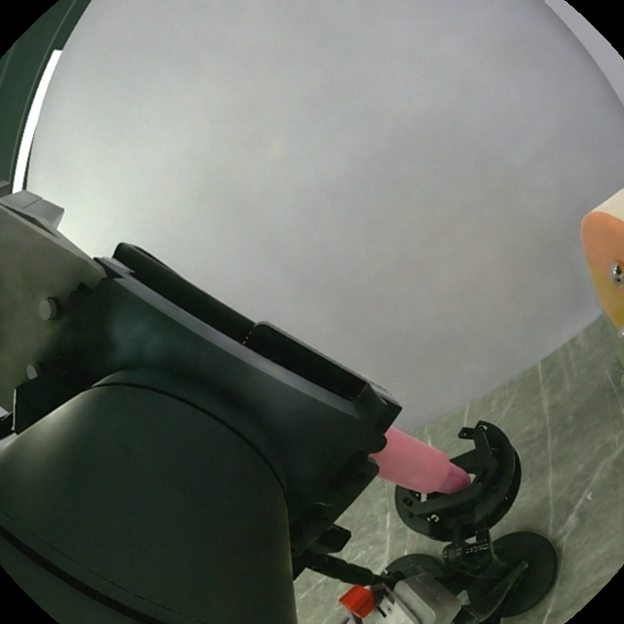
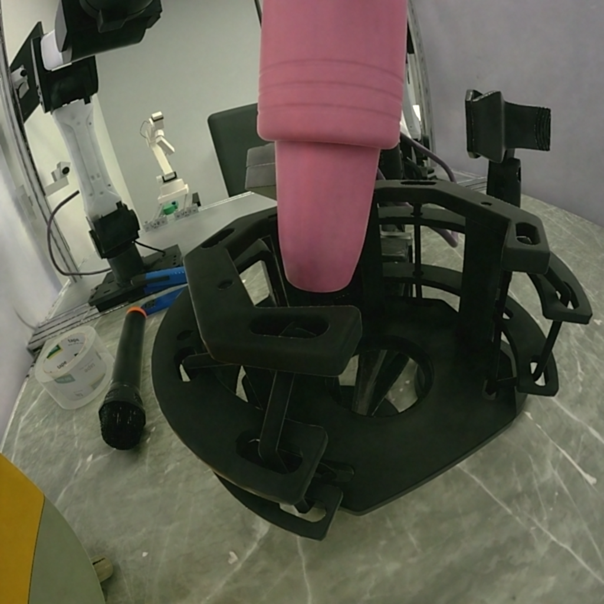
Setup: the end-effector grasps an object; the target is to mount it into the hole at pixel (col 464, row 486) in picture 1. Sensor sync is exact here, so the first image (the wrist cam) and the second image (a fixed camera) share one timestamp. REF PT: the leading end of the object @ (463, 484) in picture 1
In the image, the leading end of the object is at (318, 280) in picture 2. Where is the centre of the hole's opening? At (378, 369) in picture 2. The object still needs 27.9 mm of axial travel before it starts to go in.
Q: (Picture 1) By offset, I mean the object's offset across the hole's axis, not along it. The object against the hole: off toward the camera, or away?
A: toward the camera
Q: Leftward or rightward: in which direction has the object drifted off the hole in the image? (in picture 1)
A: Rightward
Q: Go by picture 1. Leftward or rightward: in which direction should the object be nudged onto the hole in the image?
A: Leftward
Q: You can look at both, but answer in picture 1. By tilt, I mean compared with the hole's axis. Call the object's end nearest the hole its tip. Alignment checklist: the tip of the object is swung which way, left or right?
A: right
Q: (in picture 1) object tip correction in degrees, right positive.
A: -14
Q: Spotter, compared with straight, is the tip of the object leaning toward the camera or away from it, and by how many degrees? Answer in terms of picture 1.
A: Toward the camera, 7°
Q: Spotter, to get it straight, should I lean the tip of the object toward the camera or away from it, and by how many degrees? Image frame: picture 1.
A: Away from the camera, 7°
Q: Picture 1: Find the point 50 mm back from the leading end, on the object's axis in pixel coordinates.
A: (418, 466)
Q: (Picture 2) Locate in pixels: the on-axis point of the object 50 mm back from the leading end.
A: (331, 78)
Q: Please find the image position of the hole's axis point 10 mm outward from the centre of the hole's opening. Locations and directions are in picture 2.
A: (377, 345)
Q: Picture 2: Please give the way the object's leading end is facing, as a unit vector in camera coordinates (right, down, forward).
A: [-0.05, 0.88, 0.47]
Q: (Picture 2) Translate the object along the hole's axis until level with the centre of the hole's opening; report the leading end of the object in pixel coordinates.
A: (332, 355)
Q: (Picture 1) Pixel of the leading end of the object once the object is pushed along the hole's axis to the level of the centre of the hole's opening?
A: (475, 495)
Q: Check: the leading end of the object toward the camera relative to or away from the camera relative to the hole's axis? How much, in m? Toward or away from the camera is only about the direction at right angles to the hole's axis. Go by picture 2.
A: Away, 0.0083 m
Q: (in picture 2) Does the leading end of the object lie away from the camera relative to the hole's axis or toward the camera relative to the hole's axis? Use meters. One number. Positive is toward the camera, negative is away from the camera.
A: -0.0083
